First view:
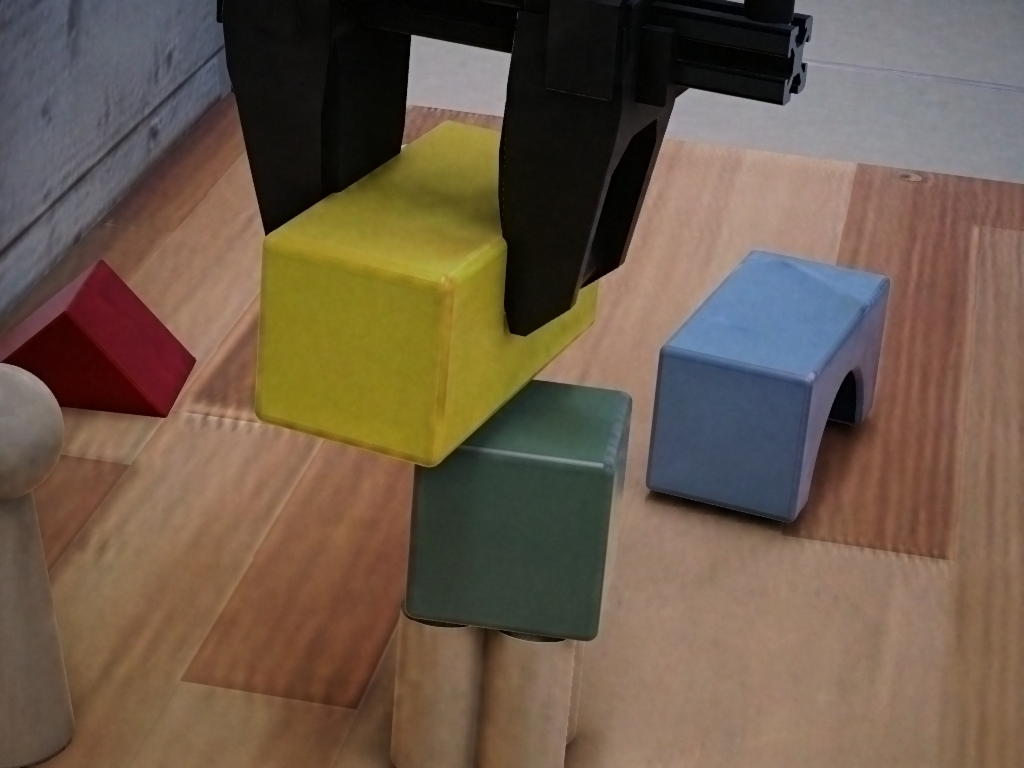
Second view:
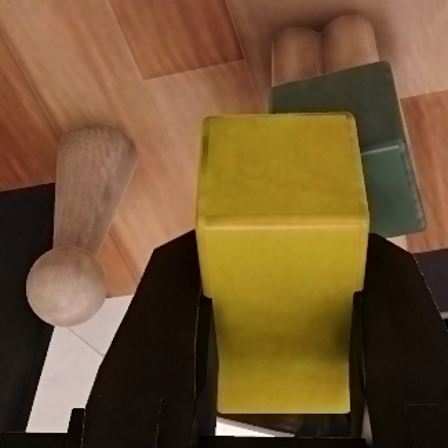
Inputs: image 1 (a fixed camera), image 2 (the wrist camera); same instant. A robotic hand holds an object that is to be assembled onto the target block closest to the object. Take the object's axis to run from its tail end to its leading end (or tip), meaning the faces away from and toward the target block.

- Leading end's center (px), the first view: (432, 372)
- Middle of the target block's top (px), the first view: (527, 414)
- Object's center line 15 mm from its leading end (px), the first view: (440, 279)
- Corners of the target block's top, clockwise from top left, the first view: (446, 364), (635, 389), (614, 467), (412, 440)
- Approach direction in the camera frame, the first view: [-0.08, 0.91, 0.40]
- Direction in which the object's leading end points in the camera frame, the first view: [-0.08, 0.90, 0.42]
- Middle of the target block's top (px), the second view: (350, 203)
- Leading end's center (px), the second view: (278, 218)
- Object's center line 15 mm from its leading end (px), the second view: (280, 274)
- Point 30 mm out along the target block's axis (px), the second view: (362, 319)
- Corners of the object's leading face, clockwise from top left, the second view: (201, 111), (354, 107), (341, 304), (219, 305)
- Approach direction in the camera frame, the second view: [0.05, -0.65, 0.76]
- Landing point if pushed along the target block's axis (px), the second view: (278, 207)
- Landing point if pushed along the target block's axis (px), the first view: (431, 393)
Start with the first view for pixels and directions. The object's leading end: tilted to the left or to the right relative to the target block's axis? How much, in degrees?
0°
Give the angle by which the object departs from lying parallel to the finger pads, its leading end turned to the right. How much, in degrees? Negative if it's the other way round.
-1
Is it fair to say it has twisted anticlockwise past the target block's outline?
No
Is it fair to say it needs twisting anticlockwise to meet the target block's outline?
Yes
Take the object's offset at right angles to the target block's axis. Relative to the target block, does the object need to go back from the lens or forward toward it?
Forward toward the lens, 5 mm.
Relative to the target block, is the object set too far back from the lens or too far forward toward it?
Too far back from the lens, 5 mm.
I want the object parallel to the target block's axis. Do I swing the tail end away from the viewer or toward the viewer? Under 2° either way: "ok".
ok
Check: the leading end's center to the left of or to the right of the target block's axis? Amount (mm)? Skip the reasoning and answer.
14 mm left
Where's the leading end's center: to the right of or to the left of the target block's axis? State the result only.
Left
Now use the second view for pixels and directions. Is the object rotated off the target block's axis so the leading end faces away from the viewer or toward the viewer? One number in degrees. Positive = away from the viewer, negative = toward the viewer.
-1
